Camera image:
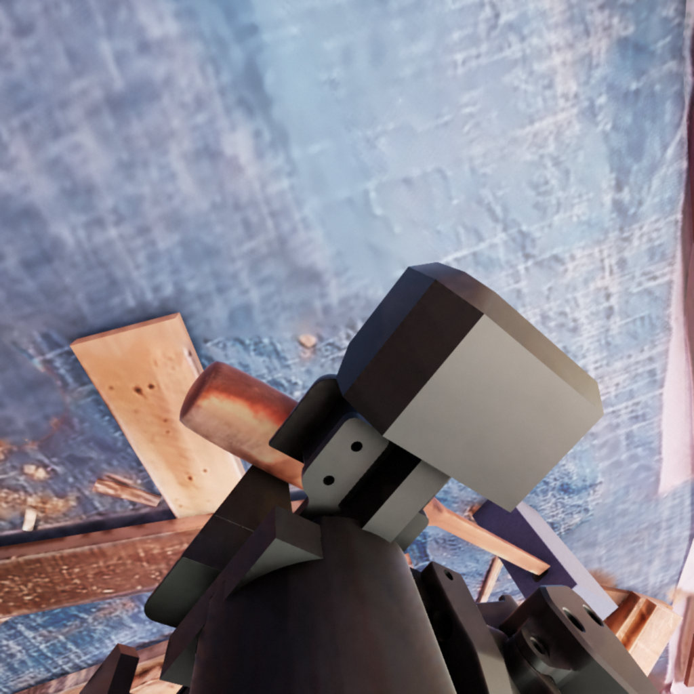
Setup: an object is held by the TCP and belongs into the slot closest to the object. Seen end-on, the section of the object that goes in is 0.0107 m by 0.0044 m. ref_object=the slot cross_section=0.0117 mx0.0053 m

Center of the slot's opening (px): (540,573)
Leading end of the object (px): (544,570)
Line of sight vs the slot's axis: 33 degrees
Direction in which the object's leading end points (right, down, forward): [0.77, 0.53, 0.37]
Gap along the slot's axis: 7 mm
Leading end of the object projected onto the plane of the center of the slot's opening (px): (550,573)
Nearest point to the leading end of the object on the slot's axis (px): (534,570)
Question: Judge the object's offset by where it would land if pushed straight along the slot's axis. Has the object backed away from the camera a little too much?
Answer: No
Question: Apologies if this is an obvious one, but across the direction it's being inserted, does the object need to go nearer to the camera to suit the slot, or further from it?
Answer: further
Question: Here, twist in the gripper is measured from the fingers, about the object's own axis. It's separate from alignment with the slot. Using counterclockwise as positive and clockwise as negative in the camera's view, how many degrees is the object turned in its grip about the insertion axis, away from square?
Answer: -6°
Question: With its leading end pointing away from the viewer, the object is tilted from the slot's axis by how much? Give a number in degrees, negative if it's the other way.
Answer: -1
